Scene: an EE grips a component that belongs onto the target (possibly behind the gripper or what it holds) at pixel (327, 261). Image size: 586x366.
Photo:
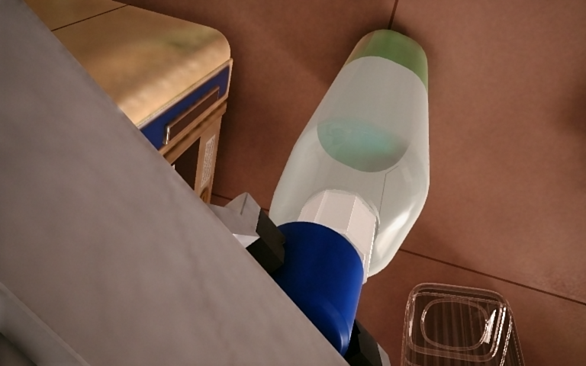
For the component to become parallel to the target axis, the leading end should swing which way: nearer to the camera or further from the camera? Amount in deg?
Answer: Further, 4 degrees
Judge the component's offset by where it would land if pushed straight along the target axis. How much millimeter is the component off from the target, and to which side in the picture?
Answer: 4 mm to the left
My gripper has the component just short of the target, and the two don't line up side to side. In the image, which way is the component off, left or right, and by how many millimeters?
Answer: Left, 4 mm
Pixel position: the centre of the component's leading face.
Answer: [309, 265]
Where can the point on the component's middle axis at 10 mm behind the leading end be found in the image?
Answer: [300, 290]
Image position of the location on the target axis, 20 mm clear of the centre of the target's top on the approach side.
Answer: [312, 310]
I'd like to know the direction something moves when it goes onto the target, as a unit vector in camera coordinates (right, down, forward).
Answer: [0.23, -0.43, 0.87]
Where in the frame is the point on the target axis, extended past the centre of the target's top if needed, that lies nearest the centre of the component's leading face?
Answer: [324, 268]
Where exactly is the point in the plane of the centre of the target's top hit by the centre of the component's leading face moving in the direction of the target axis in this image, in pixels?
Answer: [312, 258]
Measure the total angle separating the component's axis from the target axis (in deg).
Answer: 4 degrees
